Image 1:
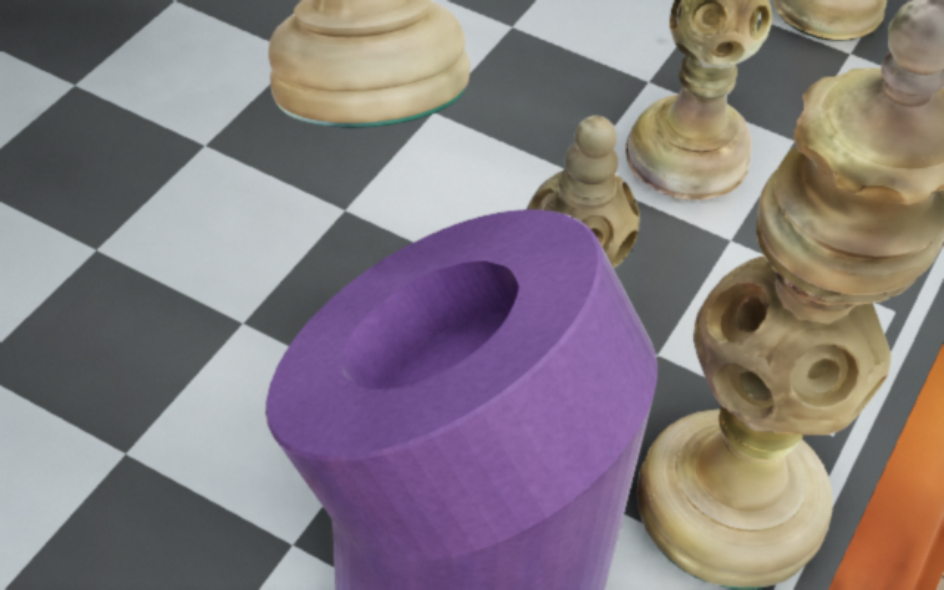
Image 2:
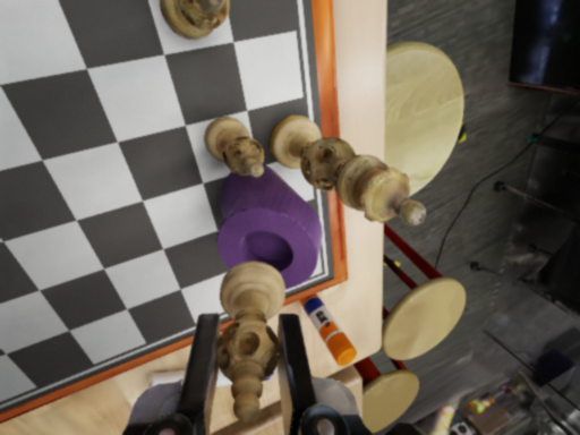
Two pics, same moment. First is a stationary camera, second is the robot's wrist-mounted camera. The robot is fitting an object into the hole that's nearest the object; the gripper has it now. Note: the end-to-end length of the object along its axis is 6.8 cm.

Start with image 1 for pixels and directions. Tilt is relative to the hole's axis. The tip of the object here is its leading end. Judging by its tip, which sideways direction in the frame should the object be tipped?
Right
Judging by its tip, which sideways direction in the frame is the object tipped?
Left
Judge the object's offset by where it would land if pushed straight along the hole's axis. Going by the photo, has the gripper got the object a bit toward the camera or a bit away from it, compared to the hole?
A bit away from the camera, 2 mm.
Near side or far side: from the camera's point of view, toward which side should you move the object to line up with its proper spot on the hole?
Near side
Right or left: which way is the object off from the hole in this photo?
It's off to the right.
